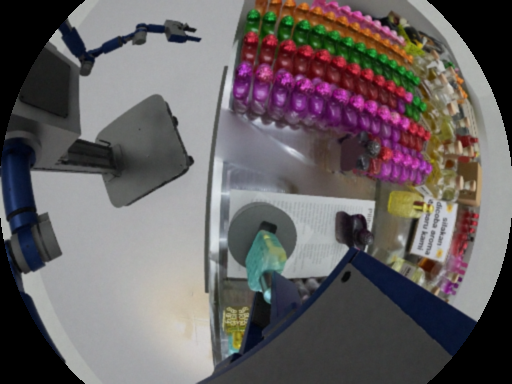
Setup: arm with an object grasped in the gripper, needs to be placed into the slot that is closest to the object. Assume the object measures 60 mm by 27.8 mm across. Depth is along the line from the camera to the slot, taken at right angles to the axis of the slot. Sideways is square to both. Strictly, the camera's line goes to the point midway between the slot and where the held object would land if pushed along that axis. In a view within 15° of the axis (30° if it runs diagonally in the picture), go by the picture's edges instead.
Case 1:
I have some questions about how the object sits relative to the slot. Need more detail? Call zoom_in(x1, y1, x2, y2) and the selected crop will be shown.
zoom_in(220, 200, 320, 300)
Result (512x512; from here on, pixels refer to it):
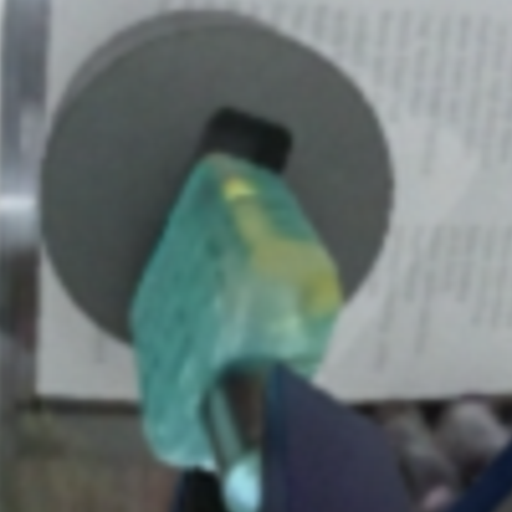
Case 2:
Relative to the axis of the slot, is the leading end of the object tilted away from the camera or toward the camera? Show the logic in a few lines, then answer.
If it were straight, the object would be seen about 22° from end-on
It's seen about 27° from end-on
Its back end leans 27 - 22 = 5° away from the camera, so its leading end points toward the camera
Answer: Toward
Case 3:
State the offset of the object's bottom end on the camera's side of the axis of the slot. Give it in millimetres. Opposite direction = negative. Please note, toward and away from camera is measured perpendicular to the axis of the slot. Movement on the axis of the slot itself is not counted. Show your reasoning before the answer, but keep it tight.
Leading end at (205, 251), slot at (220, 205)
Gap along the axis ≈ 21.7 mm
Pushed straight in, it lands at (196, 226)
Its miss has a component of 10.8 px away from the camera
Scale that way ≈ 2.99 px/mm
Offset = 10.8 / 2.99 = 3.6 mm
Answer: -3.6
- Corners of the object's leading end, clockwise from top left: (202, 145), (290, 176), (207, 346), (122, 320)
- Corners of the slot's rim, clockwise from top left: (215, 101), (299, 132), (225, 302), (142, 275)
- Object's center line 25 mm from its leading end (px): (217, 290)
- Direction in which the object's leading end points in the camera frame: [-0.11, -0.12, 0.99]
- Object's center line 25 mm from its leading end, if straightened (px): (216, 284)
